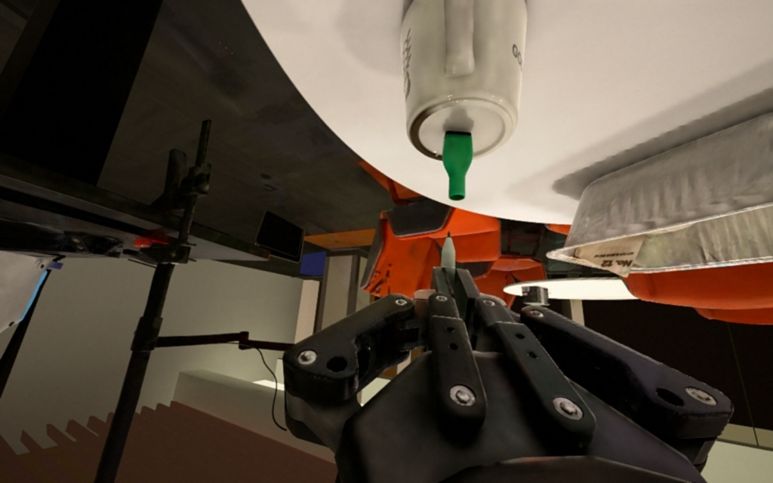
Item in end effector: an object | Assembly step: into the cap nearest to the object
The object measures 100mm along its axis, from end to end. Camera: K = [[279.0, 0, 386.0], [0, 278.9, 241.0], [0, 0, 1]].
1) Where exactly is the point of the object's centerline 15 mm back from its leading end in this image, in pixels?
(448, 253)
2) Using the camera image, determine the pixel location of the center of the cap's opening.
(456, 197)
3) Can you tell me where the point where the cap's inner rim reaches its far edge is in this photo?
(456, 200)
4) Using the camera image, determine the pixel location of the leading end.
(449, 230)
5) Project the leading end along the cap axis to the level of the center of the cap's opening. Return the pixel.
(449, 199)
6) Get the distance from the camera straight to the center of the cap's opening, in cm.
19.1 cm
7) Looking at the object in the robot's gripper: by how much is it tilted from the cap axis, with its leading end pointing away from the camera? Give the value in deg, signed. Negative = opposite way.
0
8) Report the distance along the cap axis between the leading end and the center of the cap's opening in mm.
22.0 mm
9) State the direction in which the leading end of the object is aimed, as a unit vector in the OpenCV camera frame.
[0.09, -0.96, 0.26]
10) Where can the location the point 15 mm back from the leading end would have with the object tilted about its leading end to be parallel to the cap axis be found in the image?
(448, 253)
